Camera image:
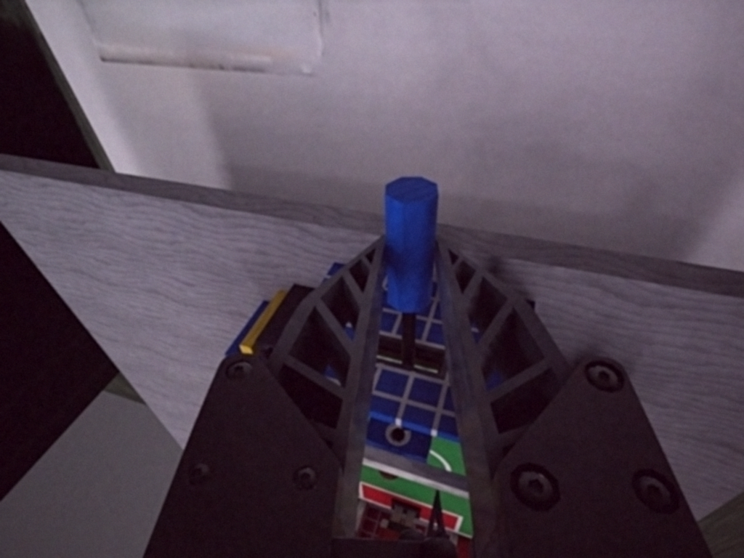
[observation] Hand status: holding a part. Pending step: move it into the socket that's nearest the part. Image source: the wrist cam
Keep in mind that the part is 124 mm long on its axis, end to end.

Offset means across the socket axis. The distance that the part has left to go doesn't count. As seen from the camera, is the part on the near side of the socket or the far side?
near
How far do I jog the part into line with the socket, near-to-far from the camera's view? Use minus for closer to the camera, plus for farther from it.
+1.8 mm
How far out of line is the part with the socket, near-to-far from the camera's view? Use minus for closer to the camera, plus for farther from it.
-1.8 mm
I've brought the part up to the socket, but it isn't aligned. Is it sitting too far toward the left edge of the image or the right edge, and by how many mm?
The right edge, 3.9 mm
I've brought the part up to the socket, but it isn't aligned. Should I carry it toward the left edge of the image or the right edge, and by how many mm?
The left edge, 3.9 mm
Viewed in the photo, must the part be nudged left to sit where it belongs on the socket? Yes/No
Yes
